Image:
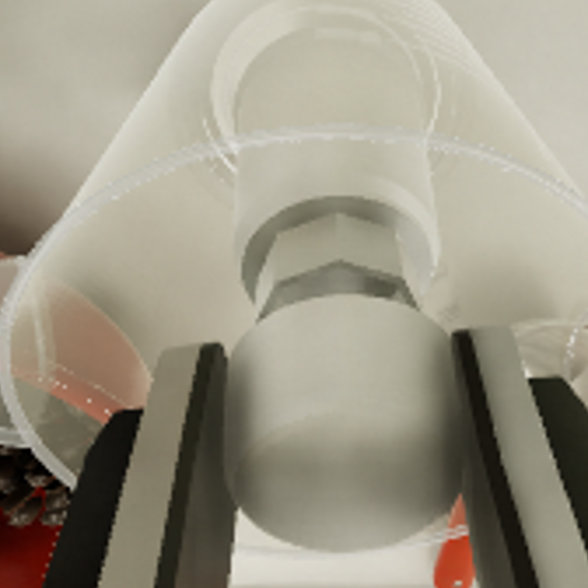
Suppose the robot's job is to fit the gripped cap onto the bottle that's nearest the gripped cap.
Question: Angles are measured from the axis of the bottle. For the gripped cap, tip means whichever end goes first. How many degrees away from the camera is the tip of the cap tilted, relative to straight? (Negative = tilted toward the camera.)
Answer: 4°
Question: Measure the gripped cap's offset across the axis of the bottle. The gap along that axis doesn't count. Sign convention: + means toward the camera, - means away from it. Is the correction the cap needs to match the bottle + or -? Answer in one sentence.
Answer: The correction is -.
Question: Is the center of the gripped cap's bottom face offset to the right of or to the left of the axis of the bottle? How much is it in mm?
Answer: 0 mm
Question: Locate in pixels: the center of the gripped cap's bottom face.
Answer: [344, 387]
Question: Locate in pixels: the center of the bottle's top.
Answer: [340, 325]
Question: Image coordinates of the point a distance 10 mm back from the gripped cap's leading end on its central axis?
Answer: [347, 450]
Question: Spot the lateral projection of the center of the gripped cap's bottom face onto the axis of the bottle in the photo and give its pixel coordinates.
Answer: [344, 401]
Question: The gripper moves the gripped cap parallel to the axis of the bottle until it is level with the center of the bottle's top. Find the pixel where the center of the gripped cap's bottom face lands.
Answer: [340, 311]
